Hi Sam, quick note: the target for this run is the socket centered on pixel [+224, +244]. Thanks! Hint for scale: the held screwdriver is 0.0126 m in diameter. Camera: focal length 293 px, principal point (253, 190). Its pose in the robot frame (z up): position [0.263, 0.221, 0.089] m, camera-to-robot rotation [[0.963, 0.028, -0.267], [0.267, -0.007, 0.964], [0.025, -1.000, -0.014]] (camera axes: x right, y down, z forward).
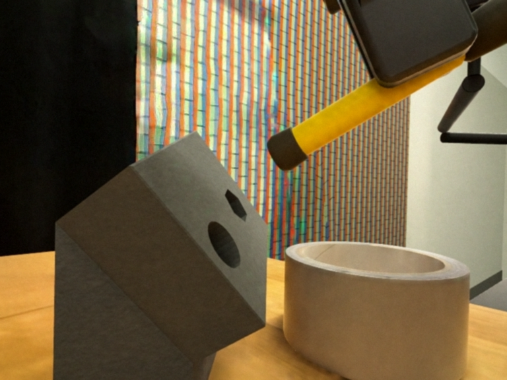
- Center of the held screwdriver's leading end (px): (276, 156)
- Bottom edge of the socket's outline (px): (239, 266)
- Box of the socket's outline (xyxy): [207, 221, 240, 268]
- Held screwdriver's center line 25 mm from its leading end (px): (348, 112)
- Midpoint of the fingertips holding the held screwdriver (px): (423, 74)
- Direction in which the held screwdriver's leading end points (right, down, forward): [-0.80, 0.46, 0.38]
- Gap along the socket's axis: 32.4 mm
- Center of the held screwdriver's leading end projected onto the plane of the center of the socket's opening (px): (198, 208)
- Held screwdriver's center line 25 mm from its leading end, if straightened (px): (345, 110)
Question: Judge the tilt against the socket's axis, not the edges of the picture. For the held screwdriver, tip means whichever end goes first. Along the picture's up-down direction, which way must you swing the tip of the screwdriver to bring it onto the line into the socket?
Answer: Downward
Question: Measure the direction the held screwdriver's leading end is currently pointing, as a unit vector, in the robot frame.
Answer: [-0.86, 0.14, -0.49]
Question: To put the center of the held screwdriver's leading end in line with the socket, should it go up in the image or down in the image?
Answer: Down
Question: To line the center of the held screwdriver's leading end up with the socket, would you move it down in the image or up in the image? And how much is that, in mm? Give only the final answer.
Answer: 15.5 mm down
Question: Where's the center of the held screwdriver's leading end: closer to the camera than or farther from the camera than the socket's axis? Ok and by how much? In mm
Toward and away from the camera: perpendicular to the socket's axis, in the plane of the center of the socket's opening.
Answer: 2.5 mm closer
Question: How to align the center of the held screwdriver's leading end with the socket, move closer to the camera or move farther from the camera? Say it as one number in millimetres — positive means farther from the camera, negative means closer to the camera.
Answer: 2.5
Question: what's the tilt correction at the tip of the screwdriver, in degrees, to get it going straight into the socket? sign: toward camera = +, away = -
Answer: +9°
